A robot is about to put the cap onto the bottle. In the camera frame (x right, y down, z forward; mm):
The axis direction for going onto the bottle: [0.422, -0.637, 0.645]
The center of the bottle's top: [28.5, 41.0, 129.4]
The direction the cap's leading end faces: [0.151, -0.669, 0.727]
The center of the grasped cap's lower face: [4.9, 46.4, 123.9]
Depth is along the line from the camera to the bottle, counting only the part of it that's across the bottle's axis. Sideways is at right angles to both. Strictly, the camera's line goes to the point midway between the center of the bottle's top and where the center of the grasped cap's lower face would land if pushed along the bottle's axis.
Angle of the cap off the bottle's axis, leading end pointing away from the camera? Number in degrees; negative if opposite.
3
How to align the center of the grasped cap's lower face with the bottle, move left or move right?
right
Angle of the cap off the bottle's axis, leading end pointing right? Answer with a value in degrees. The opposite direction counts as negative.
-16
